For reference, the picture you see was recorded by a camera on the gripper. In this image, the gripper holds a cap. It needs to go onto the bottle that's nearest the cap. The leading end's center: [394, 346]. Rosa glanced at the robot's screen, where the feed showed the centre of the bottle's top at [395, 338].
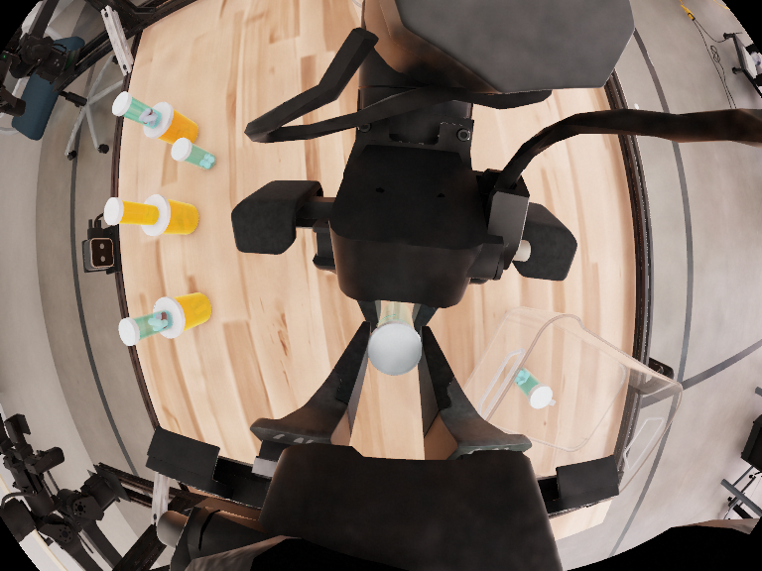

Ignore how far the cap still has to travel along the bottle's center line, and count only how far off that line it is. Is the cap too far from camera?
No
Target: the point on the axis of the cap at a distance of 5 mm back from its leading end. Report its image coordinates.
[394, 349]
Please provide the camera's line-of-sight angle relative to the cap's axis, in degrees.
15
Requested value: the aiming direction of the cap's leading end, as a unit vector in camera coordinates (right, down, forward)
[0.03, -0.06, 1.00]
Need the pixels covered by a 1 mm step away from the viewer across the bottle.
1.7
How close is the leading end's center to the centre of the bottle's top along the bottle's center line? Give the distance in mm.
19.4 mm
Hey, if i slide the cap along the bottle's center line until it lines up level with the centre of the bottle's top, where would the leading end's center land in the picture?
[394, 336]
